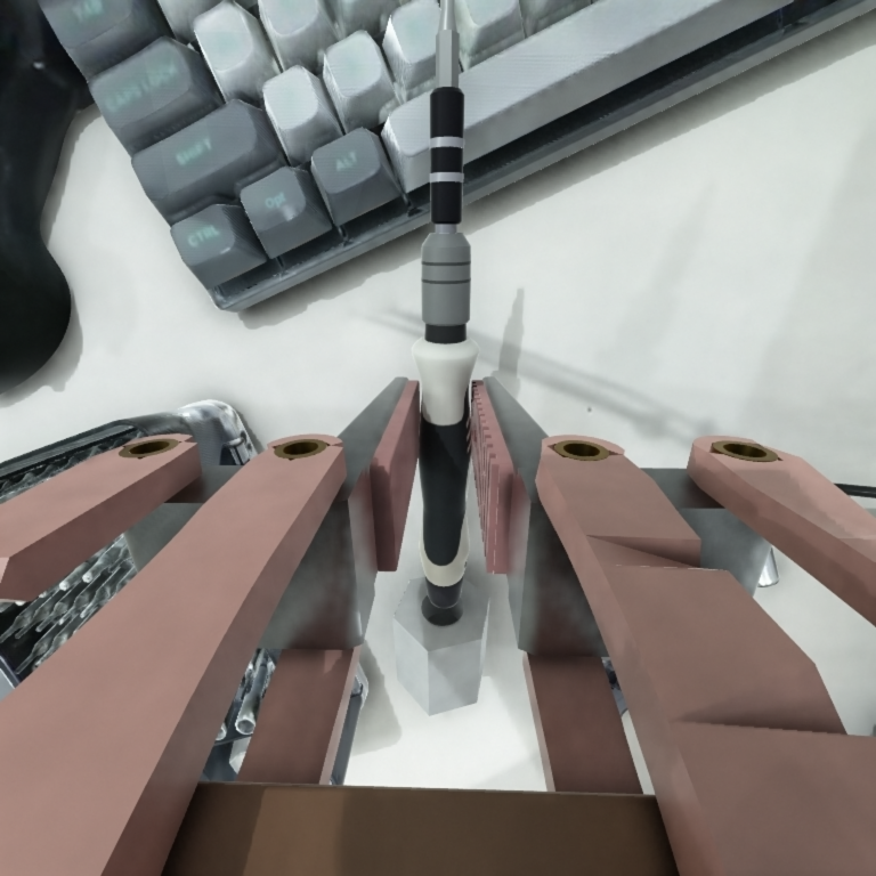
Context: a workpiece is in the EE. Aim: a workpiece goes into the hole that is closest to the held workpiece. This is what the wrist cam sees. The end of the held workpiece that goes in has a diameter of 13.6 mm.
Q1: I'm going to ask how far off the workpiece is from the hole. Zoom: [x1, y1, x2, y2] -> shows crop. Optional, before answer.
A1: [360, 500, 540, 680]
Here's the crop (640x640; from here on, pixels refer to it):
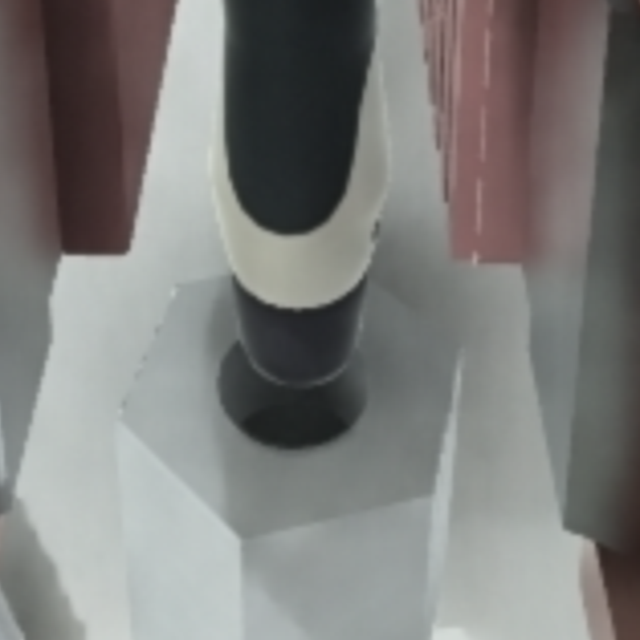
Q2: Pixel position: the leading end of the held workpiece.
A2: (298, 352)
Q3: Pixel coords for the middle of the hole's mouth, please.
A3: (293, 380)
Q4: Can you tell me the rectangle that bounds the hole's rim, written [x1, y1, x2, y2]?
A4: [218, 319, 369, 449]
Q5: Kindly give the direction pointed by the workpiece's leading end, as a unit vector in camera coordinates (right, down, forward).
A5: [0.00, 0.87, 0.49]
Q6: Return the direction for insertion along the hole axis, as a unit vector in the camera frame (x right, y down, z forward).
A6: [0.00, 0.90, 0.44]
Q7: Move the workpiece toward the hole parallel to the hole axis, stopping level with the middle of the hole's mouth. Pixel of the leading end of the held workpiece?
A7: (298, 385)
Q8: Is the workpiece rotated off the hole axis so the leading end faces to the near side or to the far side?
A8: far side
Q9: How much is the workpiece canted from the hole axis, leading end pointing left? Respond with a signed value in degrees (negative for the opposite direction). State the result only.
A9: 0
